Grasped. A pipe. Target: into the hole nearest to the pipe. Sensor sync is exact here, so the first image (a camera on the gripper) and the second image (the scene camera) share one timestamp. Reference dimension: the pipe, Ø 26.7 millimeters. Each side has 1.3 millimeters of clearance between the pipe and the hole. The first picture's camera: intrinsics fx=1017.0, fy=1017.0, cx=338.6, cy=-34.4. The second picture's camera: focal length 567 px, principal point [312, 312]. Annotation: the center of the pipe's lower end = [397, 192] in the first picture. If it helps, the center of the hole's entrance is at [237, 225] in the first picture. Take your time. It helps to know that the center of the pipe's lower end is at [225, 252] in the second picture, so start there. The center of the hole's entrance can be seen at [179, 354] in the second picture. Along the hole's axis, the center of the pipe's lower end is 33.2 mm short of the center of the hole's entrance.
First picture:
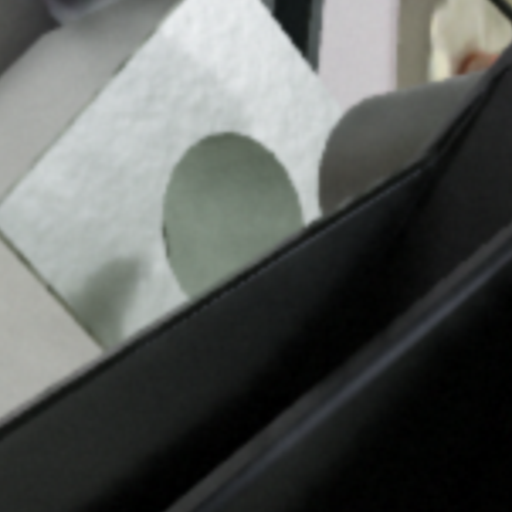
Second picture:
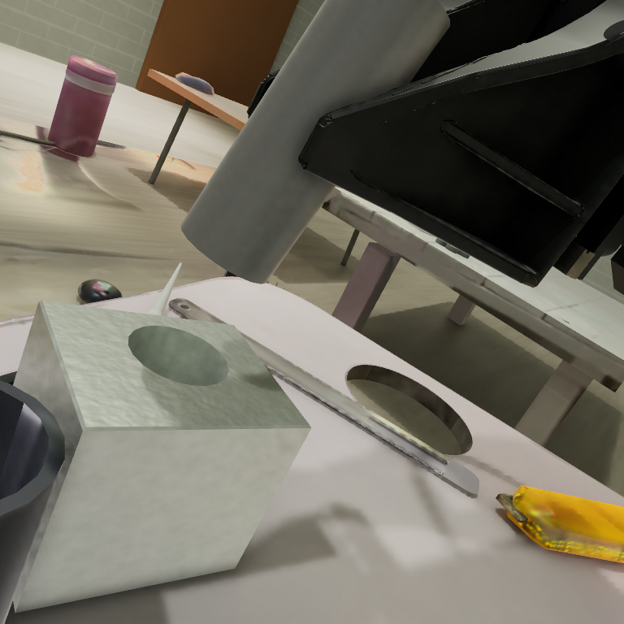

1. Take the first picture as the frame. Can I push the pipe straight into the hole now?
No. Tilt the pipe's rear end 3° up in the image and 10° away from the camera, pivoting on its leading end. Then push it straight in.
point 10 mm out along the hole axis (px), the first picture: [282, 216]
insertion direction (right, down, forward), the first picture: [-0.73, 0.30, 0.62]
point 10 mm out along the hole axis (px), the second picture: [192, 324]
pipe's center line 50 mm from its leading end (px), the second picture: [337, 87]
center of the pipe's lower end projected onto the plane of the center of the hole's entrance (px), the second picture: [182, 354]
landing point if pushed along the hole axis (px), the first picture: [235, 226]
